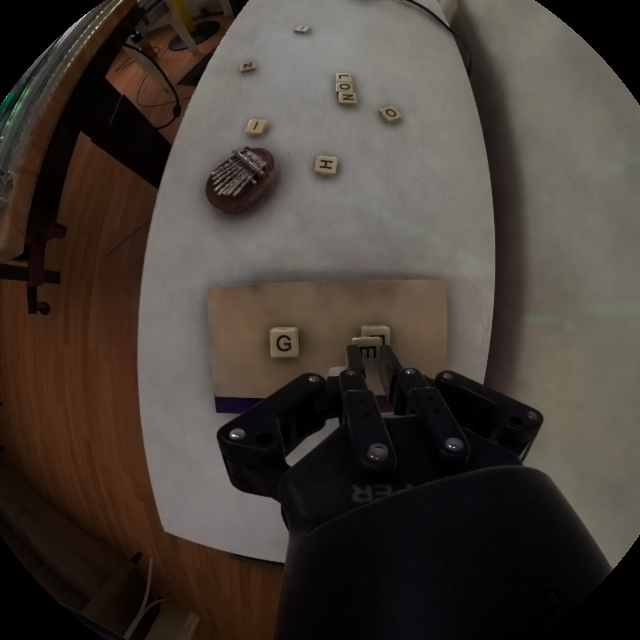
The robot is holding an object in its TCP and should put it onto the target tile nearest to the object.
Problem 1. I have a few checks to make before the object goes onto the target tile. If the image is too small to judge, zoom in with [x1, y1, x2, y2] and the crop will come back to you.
[320, 290, 420, 390]
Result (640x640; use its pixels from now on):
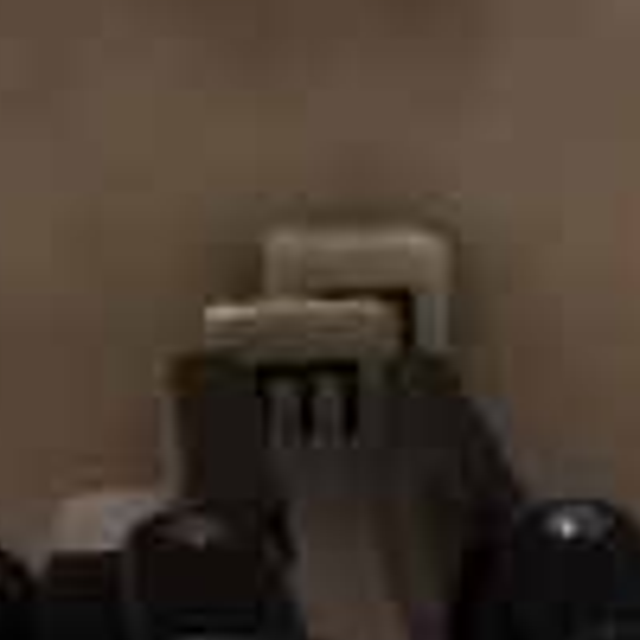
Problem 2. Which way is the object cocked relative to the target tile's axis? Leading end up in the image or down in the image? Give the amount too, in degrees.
Can't tell exactly from this view: probably between 14° up and 20° down. I'd look again from closer, or from another side.
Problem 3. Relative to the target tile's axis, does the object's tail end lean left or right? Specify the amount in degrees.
Can't tell exactly from this view: probably between 19° left and 16° right. A closer look or another angle would help.
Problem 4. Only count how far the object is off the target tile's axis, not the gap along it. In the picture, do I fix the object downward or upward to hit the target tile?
Fix it upward in the picture.
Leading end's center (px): (294, 393)
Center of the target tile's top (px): (365, 324)
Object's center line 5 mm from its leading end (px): (301, 401)
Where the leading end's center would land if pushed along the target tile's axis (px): (276, 375)
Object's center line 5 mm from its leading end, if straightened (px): (302, 400)
